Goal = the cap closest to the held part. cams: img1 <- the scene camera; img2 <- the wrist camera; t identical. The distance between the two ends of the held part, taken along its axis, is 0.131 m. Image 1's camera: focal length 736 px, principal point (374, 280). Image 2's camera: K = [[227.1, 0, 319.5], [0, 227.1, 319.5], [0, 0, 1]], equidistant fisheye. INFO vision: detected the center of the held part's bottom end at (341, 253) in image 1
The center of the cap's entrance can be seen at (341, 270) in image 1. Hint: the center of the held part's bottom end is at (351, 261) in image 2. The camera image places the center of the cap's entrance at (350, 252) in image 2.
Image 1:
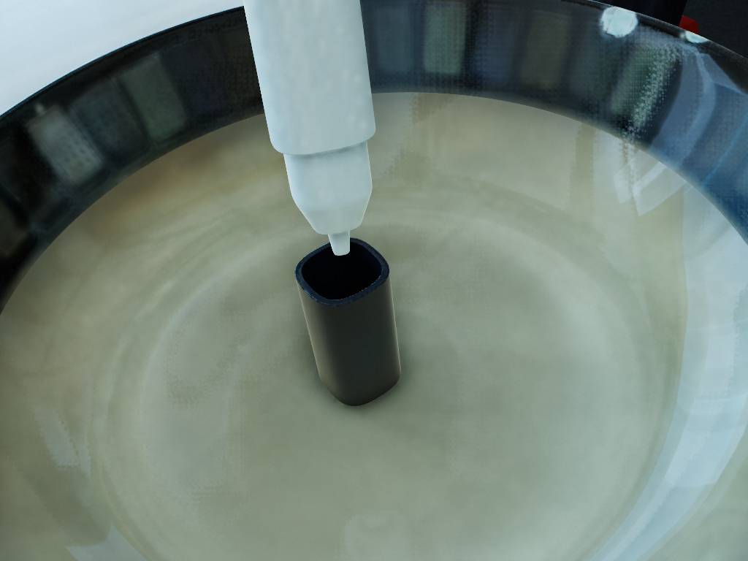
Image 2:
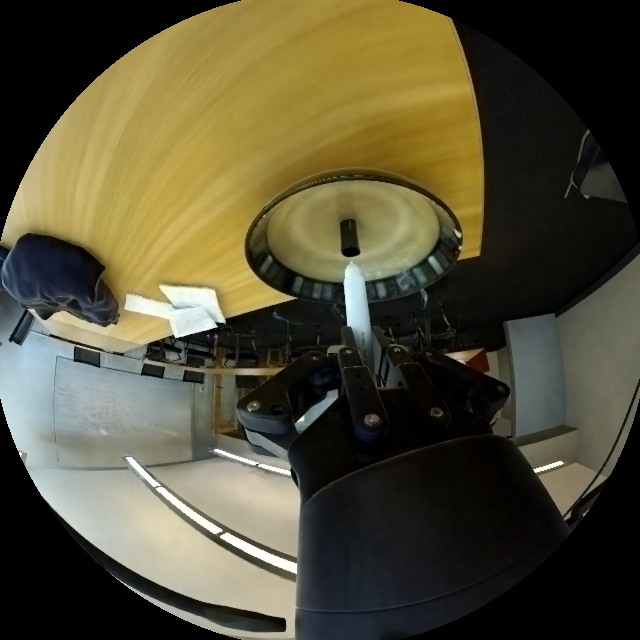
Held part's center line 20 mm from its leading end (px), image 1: (326, 158)
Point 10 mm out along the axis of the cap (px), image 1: (335, 233)
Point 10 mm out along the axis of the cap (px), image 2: (351, 260)
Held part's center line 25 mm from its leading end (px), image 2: (354, 282)
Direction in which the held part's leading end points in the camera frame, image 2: [-0.01, -0.87, 0.49]
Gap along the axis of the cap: 8.4 mm
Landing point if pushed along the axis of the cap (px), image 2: (350, 254)
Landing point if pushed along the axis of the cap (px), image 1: (346, 283)
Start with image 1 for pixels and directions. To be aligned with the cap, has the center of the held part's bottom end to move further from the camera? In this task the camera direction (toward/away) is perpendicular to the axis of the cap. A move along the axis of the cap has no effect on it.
Yes
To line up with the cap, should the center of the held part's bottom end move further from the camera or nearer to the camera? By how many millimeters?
4.2 mm further
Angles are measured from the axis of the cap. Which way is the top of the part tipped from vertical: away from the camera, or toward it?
away
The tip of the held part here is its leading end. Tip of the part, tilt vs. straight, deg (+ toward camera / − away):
12°
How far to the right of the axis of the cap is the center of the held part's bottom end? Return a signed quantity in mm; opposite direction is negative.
0.6
